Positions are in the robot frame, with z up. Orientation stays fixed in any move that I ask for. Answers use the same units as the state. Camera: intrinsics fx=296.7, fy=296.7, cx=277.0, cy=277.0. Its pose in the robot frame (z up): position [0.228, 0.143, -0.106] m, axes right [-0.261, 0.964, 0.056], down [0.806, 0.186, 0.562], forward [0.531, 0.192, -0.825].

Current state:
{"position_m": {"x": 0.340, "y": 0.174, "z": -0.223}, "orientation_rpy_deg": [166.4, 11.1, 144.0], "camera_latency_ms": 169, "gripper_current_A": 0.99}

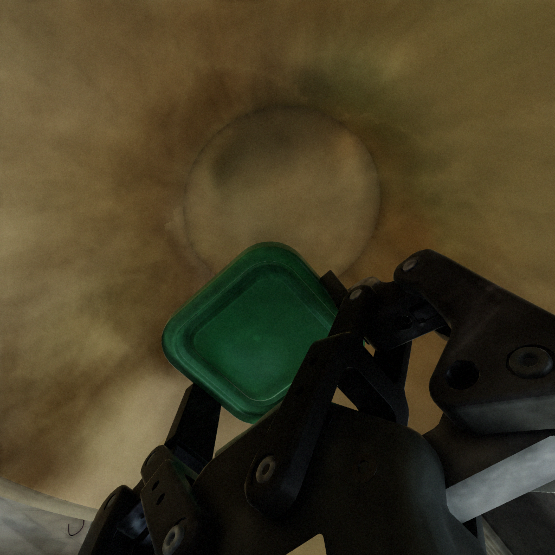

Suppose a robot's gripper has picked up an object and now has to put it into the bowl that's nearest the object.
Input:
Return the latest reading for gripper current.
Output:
0.99 A
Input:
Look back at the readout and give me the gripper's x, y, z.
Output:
{"x": 0.340, "y": 0.174, "z": -0.223}
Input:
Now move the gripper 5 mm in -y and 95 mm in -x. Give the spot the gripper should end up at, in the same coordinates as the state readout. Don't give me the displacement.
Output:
{"x": 0.245, "y": 0.169, "z": -0.223}
